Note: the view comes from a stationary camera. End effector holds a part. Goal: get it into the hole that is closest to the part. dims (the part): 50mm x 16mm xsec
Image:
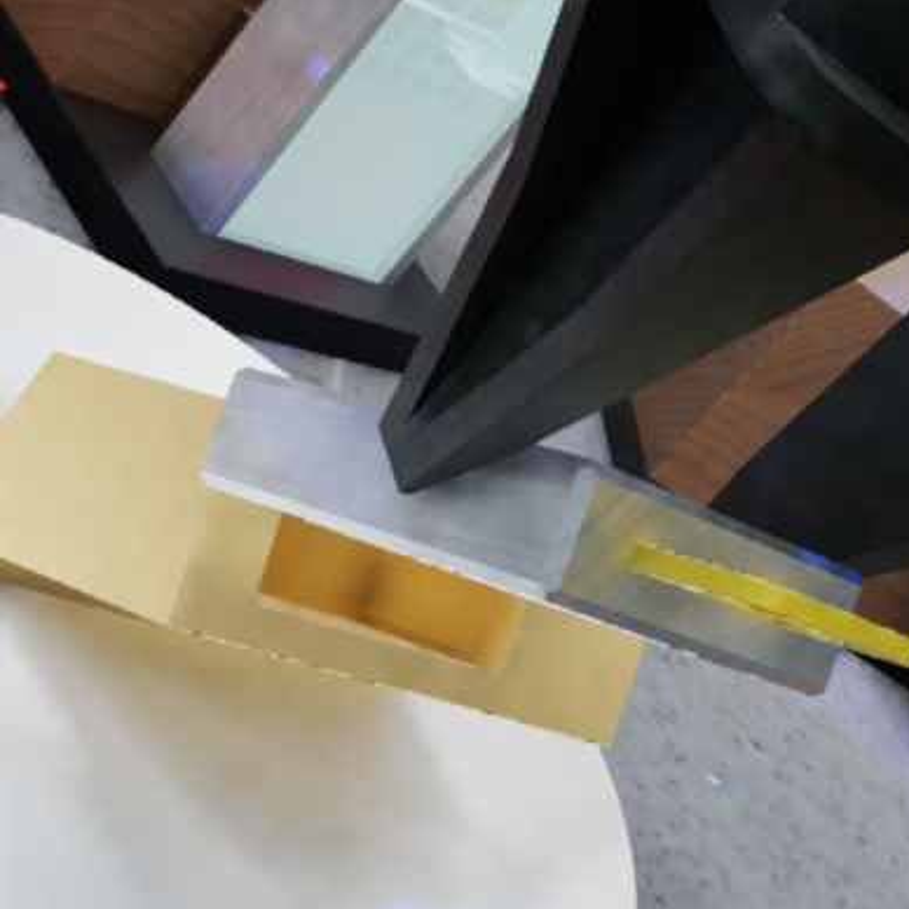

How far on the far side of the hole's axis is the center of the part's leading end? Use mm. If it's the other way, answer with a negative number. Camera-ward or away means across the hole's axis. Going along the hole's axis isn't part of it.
-32

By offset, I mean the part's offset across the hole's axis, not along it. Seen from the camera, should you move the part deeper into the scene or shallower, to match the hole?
Deeper

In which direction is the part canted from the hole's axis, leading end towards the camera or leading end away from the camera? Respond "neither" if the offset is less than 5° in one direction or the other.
neither

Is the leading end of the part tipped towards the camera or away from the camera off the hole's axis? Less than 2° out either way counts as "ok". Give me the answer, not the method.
ok

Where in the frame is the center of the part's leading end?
(357, 475)

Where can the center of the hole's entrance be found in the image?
(402, 586)

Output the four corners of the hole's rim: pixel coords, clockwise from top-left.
(290, 487), (537, 572), (502, 676), (252, 603)

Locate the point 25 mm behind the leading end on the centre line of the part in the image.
(472, 511)

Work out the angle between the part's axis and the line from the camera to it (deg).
37

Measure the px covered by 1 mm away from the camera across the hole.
5.0

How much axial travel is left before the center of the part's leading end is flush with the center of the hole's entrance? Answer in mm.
22 mm

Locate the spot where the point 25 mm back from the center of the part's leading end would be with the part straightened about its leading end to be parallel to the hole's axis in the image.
(475, 511)

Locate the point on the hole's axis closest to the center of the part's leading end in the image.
(495, 619)

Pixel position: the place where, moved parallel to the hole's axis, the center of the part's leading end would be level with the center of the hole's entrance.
(264, 447)
